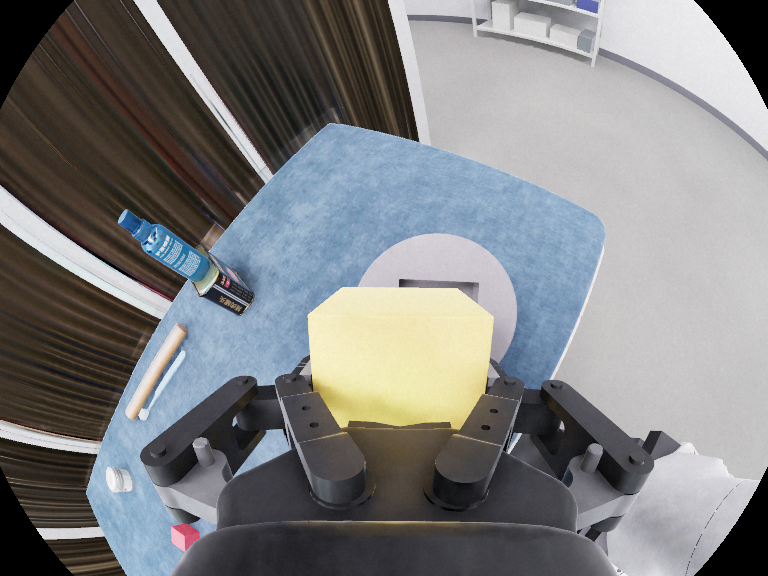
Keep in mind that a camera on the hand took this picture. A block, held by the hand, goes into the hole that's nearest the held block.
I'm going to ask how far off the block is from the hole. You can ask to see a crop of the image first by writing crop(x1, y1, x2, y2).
crop(250, 180, 550, 480)
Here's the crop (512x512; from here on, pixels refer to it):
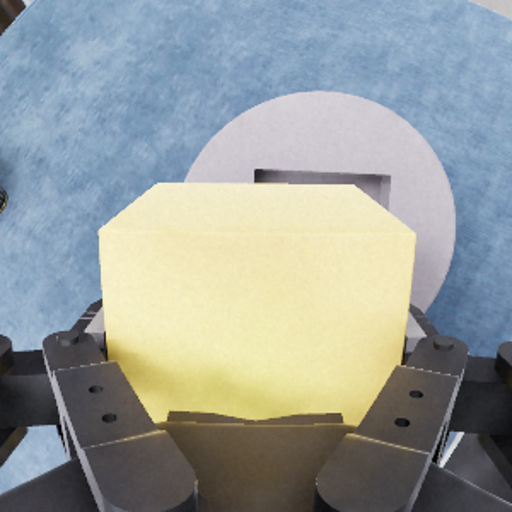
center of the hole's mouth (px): (319,239)
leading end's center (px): (254,278)
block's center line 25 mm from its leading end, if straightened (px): (254,304)

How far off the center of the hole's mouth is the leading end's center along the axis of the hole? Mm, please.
Unclear from this far: probably 54 to 81 mm. A closer look would help.

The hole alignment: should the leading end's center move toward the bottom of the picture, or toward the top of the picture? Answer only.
down

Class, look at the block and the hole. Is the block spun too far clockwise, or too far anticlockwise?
anticlockwise
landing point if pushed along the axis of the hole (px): (255,229)
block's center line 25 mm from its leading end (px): (254,304)
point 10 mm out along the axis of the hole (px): (322,244)
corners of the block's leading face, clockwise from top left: (157,182), (354,184), (342,361), (163,359)
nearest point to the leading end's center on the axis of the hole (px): (344,291)
